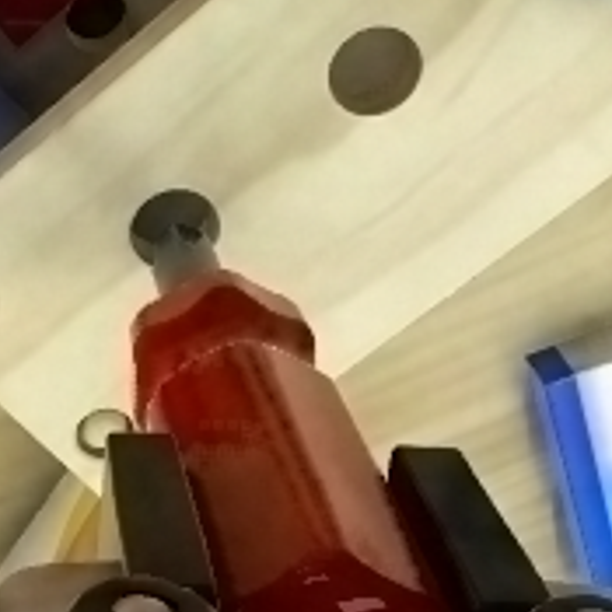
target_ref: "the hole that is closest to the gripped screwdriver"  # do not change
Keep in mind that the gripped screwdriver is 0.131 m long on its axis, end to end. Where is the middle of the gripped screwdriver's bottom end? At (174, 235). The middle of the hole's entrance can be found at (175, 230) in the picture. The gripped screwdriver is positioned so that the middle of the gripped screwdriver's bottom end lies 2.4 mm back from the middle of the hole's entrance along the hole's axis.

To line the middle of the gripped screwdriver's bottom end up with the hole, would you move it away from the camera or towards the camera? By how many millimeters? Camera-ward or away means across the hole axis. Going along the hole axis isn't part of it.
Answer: away, 0.5 mm
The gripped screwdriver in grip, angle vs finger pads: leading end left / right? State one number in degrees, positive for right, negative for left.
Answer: -1
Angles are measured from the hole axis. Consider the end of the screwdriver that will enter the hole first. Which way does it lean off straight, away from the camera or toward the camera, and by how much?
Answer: Away from the camera, 9°
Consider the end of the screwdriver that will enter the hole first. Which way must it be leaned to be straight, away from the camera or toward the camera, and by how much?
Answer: Toward the camera, 9°
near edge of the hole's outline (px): (162, 192)
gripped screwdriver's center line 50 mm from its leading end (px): (213, 349)
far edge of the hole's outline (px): (187, 267)
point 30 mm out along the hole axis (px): (206, 320)
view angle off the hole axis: 28°
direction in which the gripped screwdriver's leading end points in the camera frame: [-0.01, -0.39, 0.92]
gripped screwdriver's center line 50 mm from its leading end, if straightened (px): (231, 399)
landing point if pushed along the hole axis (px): (172, 228)
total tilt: 9°
